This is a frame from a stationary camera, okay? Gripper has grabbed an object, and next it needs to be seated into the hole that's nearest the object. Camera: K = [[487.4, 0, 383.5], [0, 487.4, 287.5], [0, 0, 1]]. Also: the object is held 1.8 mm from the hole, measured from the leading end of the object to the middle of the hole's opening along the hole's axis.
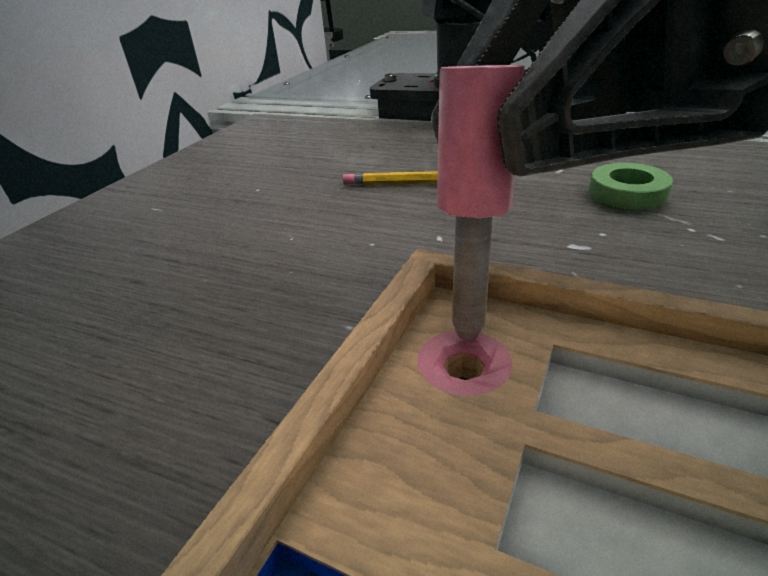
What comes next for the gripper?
Tilt the object's back end 10° towards the camera, pivoting on its lower end. Move the object 0.6 mm left and 6.9 mm towards the camera. Then push it straight in.

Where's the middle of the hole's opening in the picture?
[464, 360]

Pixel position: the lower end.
[467, 335]

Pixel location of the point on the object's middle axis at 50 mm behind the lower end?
[479, 120]

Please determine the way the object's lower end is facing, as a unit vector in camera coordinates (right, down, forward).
[0.03, 0.91, 0.42]

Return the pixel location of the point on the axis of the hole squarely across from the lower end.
[464, 354]

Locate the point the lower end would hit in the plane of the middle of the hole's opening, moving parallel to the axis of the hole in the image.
[467, 341]
